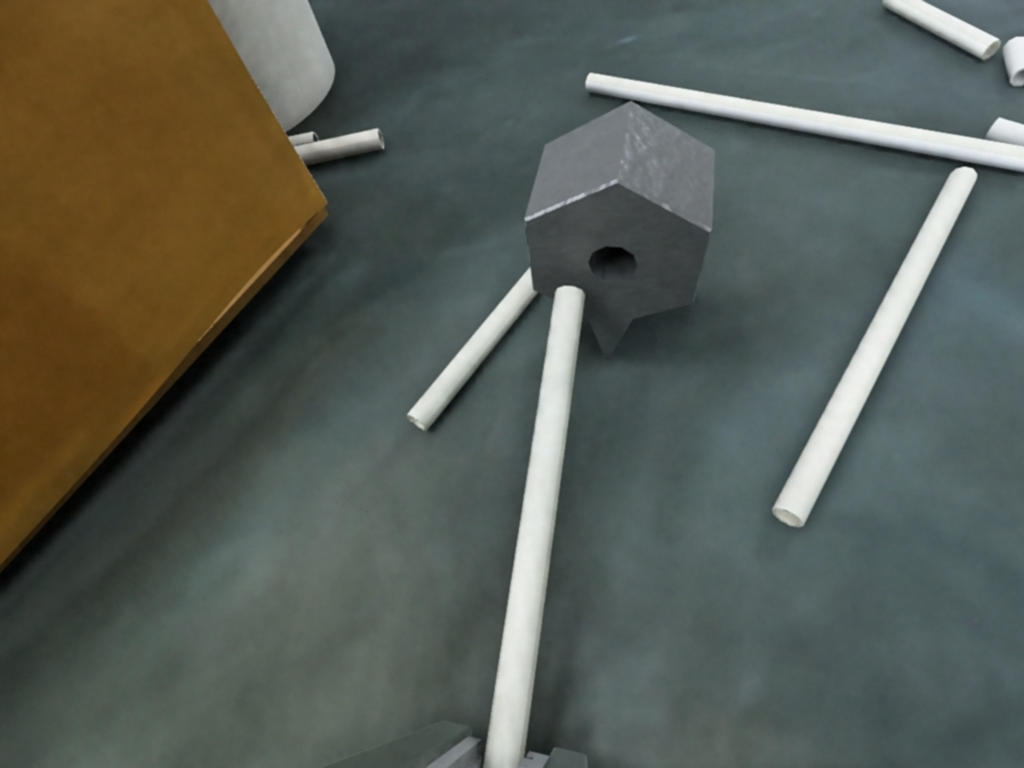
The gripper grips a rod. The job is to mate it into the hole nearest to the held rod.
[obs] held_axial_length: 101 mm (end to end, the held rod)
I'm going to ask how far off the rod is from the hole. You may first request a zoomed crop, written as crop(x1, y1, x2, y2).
crop(460, 240, 680, 460)
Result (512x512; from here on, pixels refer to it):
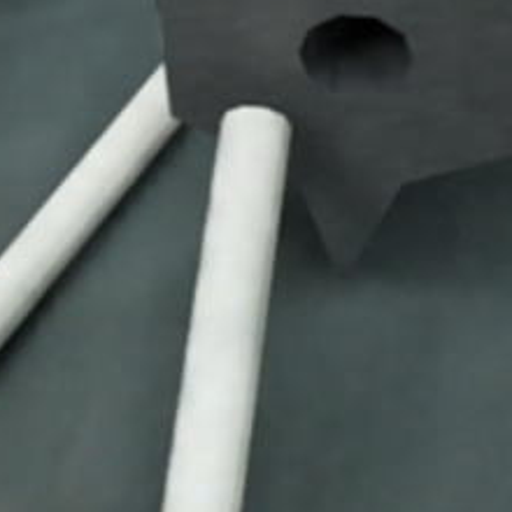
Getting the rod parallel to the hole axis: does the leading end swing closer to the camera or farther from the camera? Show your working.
If it were straight, the rod would be seen about 49° from end-on
It's seen about 61° from end-on
Its back end leans 61 - 49 = 12° farther from the camera, so its leading end points closer to the camera
So: farther
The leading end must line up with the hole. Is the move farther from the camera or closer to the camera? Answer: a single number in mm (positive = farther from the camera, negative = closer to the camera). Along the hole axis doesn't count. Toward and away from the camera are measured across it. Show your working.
Leading end at [256, 124], hole at [355, 56]
Gap along the axis ≈ 4.1 mm
Pushed straight in, it lands at [264, 85]
Its miss has a component of 42.2 px farther from the camera
Scale that way ≈ 9.12 px/mm
Offset = 42.2 / 9.12 = 4.6 mm
So: -4.6
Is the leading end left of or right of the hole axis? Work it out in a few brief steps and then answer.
Leading end at [256, 124], hole at [355, 56]
Gap along the axis ≈ 4.1 mm
Pushed straight in, it lands at [264, 85]
Its miss has a component of 84.4 px left
Scale that way ≈ 13.05 px/mm
Offset = 84.4 / 13.05 = 6.5 mm
So: left
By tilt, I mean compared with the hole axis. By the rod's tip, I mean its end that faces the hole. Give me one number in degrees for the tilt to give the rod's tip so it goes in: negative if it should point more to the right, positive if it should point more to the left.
-2°
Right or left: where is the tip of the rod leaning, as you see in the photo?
left
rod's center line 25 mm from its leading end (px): [212, 434]
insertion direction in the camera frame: [0.20, -0.84, 0.51]
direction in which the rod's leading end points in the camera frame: [0.16, -0.93, 0.33]
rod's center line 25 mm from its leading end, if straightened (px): [200, 404]
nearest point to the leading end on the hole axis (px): [348, 97]
